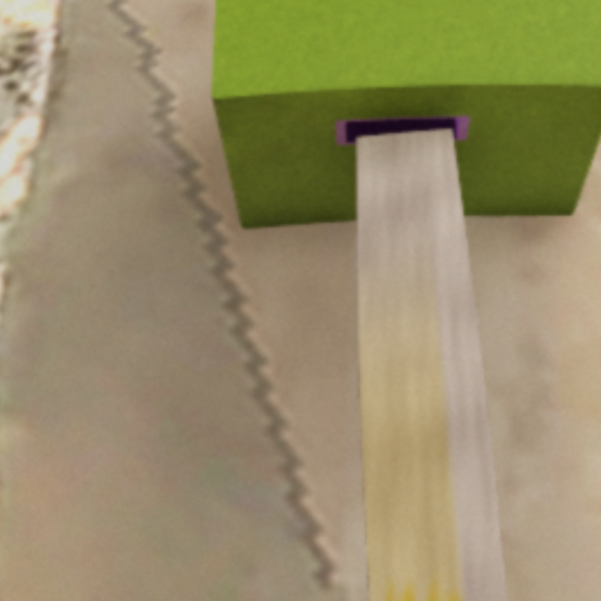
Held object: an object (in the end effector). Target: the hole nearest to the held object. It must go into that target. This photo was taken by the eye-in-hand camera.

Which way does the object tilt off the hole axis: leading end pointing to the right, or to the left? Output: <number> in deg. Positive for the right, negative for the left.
0.1
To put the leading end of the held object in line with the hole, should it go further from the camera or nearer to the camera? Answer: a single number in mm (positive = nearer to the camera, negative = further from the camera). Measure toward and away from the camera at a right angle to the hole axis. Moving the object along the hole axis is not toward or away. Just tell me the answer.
-4.0
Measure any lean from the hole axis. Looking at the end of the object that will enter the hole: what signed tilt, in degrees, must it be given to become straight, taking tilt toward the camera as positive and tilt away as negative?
13.7°
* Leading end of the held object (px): [404, 139]
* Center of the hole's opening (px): [402, 130]
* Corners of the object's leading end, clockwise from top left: [355, 136], [452, 127], [452, 143], [358, 151]
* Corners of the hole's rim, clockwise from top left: [345, 122], [460, 117], [457, 138], [345, 143]
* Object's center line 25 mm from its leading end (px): [410, 218]
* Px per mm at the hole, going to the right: 4.4
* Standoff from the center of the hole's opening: 5.5 mm
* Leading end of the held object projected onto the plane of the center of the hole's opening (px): [403, 120]
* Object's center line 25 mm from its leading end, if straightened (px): [411, 234]
